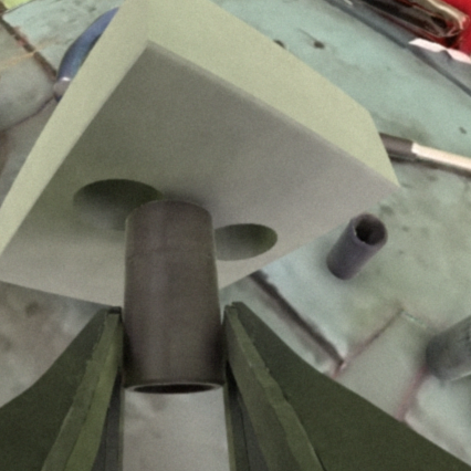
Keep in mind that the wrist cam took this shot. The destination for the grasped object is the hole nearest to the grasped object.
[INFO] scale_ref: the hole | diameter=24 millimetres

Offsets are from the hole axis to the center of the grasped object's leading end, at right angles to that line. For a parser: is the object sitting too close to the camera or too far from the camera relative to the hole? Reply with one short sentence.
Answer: It is too far from the camera.
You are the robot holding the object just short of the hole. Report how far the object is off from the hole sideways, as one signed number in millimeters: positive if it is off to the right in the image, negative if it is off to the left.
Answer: +12.5 mm
